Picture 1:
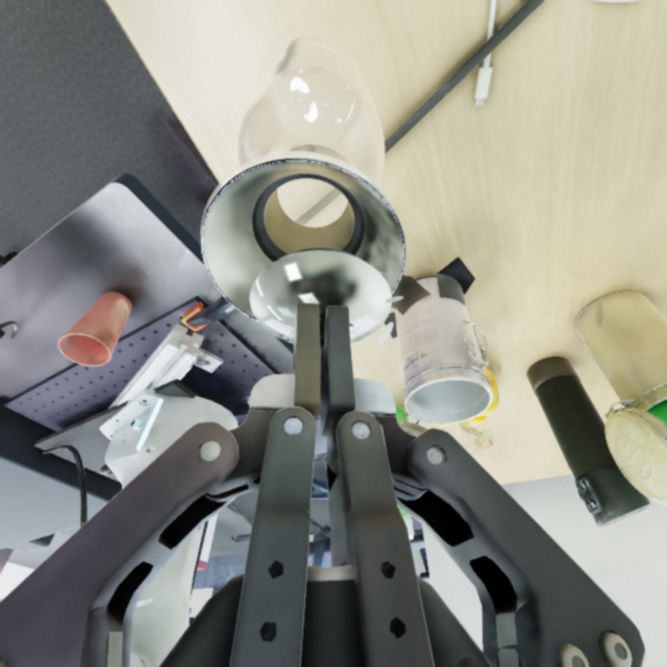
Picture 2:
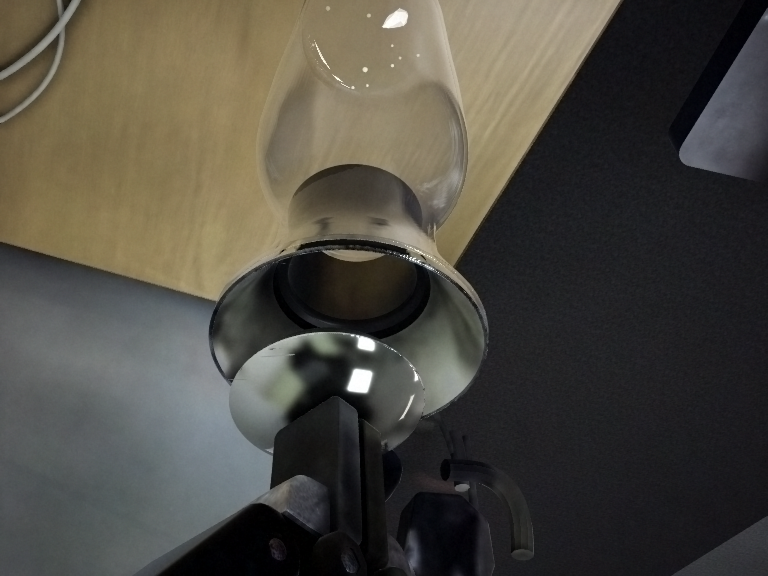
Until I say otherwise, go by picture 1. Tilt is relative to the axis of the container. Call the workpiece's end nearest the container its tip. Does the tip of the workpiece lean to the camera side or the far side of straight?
It leans to the camera side, by 6°.
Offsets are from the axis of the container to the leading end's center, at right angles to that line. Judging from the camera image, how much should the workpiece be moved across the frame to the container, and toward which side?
8 mm toward the left
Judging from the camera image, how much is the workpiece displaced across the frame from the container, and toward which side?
8 mm toward the right
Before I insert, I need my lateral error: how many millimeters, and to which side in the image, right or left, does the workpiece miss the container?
8 mm, right
